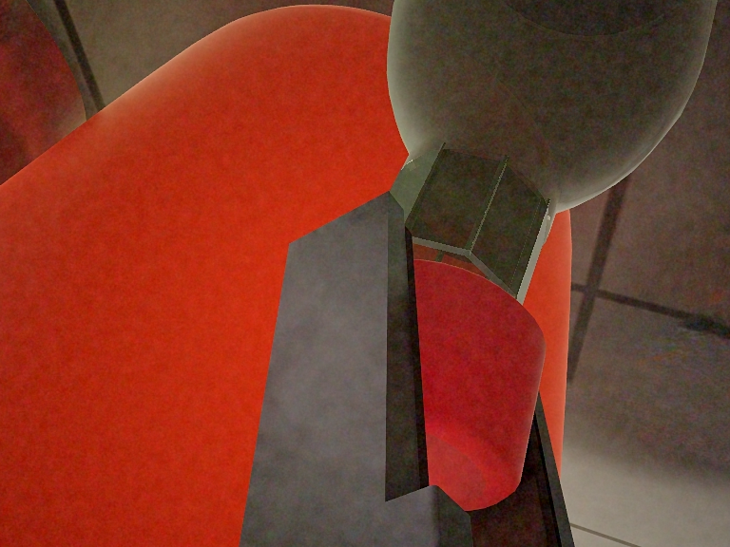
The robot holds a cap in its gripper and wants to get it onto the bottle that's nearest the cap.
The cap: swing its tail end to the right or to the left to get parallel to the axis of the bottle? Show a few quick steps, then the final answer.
Leading end at (438,321)
10 mm back along its center line: (421,378)
If it were straight, that would be at (416,376)
The difference has a component of 5.8 px to the right
At about 7.29 px/mm, that's 5.8 / 7.29 = 0.8 mm
Its tail end leans asin(0.8 / 10) = 5° that way, so its leading end points to the left
So: Left
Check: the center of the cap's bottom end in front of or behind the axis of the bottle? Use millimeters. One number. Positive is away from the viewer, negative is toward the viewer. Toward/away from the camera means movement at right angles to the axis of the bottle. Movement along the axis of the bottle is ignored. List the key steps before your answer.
Leading end at (438,321), bottle at (434,295)
Gap along the axis ≈ 4.1 mm
Pushed straight on, it lands at (447,299)
Its miss has a component of 1.5 px toward the viewer
Scale that way ≈ 3.91 px/mm
Offset = 1.5 / 3.91 = 0.4 mm
So: -0.4
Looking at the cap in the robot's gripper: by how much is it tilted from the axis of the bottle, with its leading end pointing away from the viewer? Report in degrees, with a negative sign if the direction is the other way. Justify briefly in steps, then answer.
If it were straight, the cap would be seen about 56° from end-on
It's seen about 57° from end-on
Its tail end leans 57 - 56 = 1° away from the viewer, so its leading end points toward the viewer
So: -1
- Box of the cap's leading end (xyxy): [339, 252, 544, 378]
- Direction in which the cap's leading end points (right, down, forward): [0.29, -0.77, 0.57]
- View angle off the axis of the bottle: 55°
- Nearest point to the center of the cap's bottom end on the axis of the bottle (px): (425,317)
